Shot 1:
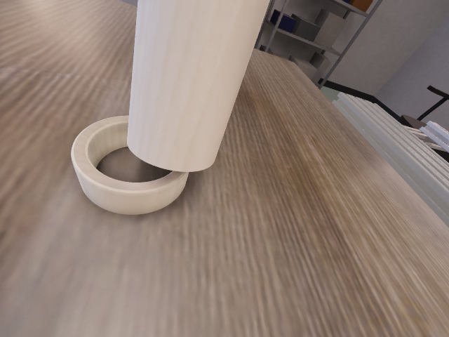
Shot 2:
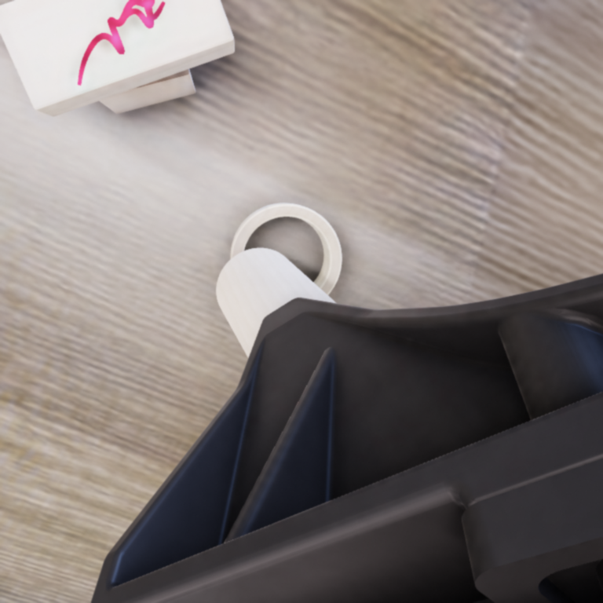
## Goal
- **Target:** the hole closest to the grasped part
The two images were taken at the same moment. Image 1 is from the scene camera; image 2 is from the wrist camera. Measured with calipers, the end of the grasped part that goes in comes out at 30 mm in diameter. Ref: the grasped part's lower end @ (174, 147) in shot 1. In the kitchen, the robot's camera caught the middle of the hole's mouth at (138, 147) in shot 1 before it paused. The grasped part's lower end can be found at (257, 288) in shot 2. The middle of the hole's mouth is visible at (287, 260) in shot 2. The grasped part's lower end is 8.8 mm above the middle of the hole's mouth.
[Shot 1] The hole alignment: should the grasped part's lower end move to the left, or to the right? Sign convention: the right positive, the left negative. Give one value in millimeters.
-12.4
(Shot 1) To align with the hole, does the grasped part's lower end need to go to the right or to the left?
left
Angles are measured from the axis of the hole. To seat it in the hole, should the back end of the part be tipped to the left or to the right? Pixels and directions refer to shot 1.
left
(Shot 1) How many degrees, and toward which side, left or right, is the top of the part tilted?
4 degrees, right
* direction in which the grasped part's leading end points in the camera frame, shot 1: [-0.32, 0.82, 0.48]
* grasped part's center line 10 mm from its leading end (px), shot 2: (264, 297)
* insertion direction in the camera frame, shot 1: [-0.31, 0.65, 0.69]
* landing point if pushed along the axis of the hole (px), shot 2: (256, 284)
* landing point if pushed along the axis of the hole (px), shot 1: (171, 163)
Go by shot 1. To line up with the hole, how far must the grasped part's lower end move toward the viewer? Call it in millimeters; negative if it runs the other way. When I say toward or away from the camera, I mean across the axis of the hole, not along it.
-7.4
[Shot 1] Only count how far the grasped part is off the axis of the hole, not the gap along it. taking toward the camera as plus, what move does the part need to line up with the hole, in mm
-7.4 mm
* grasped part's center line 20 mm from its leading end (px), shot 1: (187, 89)
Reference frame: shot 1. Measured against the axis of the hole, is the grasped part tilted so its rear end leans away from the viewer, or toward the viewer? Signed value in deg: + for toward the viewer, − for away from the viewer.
-15
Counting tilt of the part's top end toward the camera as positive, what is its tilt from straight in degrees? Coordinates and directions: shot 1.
-15°
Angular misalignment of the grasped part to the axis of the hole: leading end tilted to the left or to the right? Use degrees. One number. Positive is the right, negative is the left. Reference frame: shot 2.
-13
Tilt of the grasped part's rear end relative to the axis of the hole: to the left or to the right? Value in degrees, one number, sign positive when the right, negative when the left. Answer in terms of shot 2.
13
